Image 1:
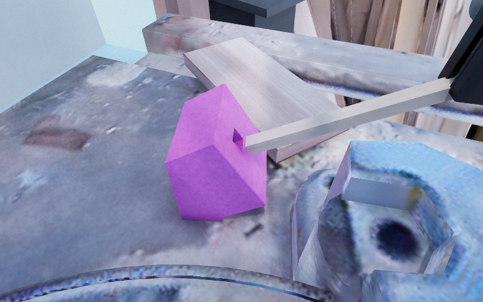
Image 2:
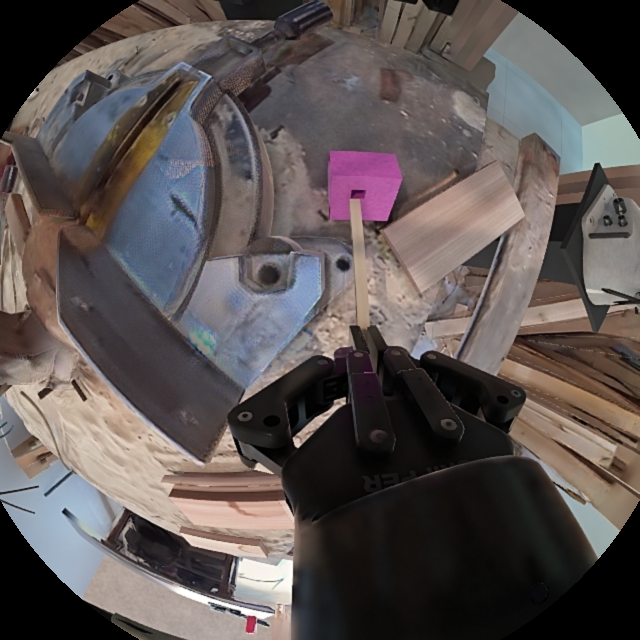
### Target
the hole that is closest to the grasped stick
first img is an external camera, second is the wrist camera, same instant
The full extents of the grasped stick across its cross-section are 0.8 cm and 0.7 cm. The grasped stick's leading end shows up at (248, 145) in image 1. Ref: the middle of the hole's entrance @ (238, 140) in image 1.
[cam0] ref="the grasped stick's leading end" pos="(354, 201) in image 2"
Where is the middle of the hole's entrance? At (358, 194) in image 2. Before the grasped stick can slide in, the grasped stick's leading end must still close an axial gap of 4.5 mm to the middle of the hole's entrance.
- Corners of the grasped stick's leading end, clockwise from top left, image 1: (245, 136), (250, 144), (250, 154), (245, 146)
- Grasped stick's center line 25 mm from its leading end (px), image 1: (291, 133)
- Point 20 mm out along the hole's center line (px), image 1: (270, 127)
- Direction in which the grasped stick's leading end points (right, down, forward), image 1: [-0.91, 0.26, 0.33]
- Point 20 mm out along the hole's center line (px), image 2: (360, 213)
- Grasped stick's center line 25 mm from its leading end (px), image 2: (356, 228)
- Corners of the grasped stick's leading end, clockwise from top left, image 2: (349, 198), (359, 199), (358, 203), (348, 203)
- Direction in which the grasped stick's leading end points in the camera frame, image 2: [-0.02, -0.99, 0.14]
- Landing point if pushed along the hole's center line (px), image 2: (353, 197)
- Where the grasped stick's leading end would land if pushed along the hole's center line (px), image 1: (241, 148)
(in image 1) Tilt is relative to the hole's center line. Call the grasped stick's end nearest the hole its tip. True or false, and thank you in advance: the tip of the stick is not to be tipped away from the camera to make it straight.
False
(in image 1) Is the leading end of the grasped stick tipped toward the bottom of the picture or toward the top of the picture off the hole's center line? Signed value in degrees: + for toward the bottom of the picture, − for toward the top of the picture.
-4
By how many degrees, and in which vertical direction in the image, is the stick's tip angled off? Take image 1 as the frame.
4° up
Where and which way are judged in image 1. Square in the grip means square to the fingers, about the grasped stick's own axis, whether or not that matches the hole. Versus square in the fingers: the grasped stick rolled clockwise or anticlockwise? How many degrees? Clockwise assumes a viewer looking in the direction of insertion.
Hard to tell from this view: somewhere between 21° clockwise and 8° anticlockwise. I'd look again from closer, or from another side.
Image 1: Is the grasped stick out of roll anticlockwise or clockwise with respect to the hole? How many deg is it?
Can't tell exactly from this view: somewhere between 21° clockwise and 7° anticlockwise. A closer look or another angle would help.
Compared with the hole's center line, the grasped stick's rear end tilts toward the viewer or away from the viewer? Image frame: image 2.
Away
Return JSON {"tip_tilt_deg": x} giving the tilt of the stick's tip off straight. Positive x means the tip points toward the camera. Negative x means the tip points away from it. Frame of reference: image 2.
{"tip_tilt_deg": 6}
